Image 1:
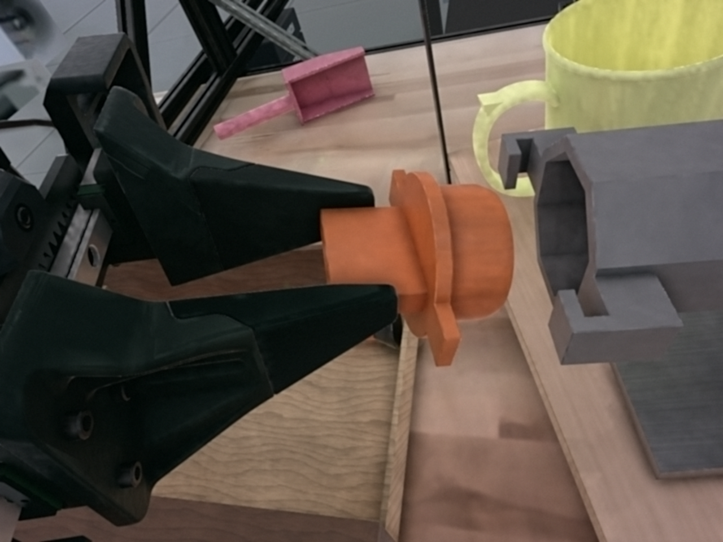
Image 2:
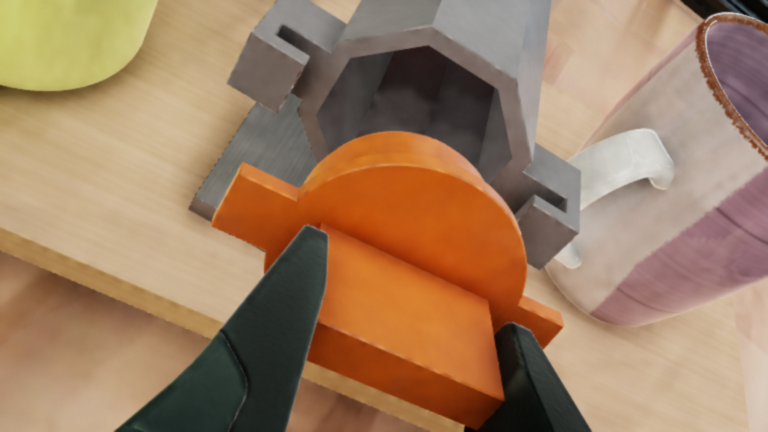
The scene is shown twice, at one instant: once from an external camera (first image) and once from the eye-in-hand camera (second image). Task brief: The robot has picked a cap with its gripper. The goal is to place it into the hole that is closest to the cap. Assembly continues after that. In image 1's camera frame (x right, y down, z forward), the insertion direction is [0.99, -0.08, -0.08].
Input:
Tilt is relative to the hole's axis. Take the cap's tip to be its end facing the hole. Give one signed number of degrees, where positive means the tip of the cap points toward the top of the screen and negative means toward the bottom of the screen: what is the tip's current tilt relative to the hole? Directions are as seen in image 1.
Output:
-2

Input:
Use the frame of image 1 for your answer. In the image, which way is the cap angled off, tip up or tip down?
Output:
Tip down

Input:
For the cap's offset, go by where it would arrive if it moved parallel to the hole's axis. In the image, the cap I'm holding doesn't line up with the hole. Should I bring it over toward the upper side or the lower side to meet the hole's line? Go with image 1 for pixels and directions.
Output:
upper

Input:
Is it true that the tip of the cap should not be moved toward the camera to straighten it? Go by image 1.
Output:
No

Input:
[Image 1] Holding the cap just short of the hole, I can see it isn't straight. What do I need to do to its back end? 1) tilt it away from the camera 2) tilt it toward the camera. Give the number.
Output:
1

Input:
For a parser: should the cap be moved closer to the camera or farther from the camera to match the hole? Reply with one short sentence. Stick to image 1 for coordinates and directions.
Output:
It should be moved closer to the camera.

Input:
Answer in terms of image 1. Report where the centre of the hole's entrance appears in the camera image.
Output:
[559, 229]

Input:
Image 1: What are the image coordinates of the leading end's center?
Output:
[486, 251]

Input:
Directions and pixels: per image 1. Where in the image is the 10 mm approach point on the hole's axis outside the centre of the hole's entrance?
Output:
[522, 232]

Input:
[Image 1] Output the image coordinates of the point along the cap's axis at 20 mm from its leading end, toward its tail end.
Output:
[418, 255]

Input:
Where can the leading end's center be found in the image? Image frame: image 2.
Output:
[394, 210]

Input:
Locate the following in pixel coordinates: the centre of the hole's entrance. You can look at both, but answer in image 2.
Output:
[412, 136]

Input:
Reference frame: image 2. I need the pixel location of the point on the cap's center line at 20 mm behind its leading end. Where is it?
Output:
[395, 271]

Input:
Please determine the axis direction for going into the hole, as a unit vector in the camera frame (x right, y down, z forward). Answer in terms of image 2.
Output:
[0.21, -0.60, 0.77]

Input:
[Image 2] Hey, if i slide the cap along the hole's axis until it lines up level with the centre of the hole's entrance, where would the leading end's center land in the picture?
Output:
[412, 155]

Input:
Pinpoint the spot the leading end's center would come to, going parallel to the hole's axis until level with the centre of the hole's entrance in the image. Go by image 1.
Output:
[559, 245]
